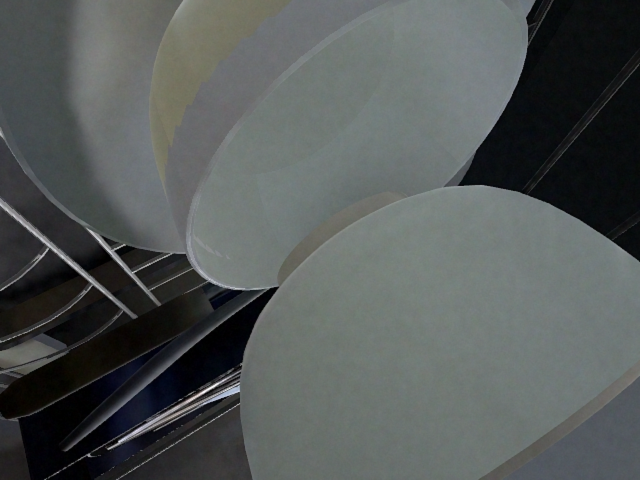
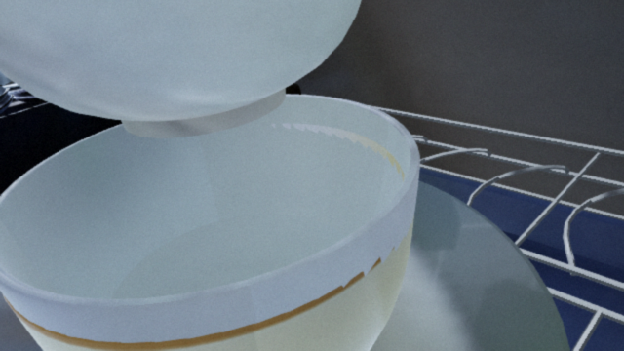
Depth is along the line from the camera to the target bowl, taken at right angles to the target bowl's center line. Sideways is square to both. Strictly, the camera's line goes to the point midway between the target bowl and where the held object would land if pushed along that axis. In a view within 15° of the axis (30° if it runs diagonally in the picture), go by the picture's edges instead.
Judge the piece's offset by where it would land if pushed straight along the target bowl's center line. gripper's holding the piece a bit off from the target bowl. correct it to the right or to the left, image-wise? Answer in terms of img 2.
to the left

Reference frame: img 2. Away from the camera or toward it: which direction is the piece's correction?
Toward the camera.

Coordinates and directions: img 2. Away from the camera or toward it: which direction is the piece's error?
Away from the camera.

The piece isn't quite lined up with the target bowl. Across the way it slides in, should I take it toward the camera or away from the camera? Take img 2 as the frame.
toward
